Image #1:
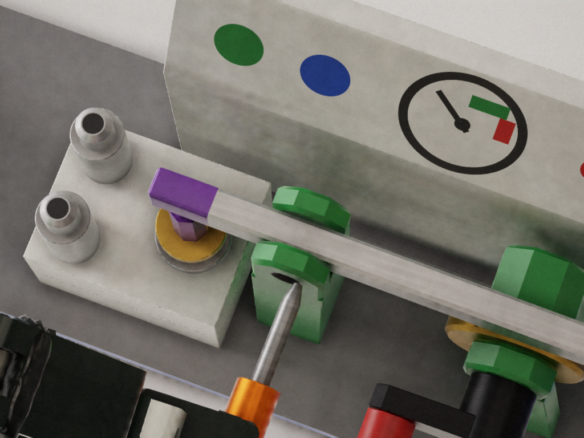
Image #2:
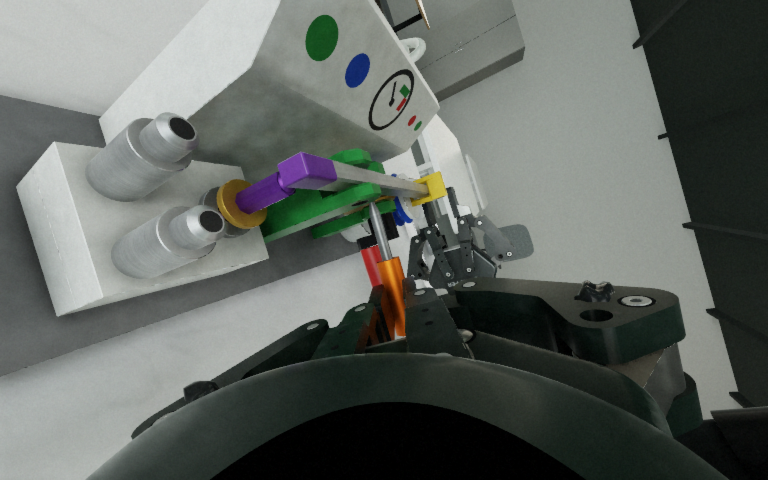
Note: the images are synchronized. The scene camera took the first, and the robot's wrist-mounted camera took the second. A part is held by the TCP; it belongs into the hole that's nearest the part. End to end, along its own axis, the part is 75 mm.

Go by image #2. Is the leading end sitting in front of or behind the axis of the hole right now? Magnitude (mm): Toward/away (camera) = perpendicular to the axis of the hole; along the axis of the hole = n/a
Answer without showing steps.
behind, 2.0 mm
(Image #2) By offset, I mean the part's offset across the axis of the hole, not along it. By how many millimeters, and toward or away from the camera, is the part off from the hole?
2.0 mm away from the camera.
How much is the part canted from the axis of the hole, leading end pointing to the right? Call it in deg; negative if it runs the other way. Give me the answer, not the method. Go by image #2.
+1
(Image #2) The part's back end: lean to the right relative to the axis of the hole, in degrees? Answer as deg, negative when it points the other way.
-1
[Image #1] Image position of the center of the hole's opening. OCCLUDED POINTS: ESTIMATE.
x=286, y=278
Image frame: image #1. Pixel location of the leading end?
x=298, y=284
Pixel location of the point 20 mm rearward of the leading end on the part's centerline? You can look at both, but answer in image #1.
x=274, y=345
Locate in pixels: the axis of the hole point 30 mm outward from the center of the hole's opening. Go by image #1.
x=250, y=368
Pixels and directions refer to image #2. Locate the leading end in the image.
x=371, y=202
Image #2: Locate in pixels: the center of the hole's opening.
x=360, y=203
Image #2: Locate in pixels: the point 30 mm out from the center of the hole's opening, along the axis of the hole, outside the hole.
x=376, y=255
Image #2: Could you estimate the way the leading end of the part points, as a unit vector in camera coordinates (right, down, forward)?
[-0.27, -0.96, -0.01]
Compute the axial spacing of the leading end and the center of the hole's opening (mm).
1.2 mm
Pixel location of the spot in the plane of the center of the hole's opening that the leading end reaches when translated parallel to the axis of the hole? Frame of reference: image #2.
x=370, y=200
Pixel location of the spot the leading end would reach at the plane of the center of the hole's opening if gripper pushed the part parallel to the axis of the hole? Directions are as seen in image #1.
x=299, y=280
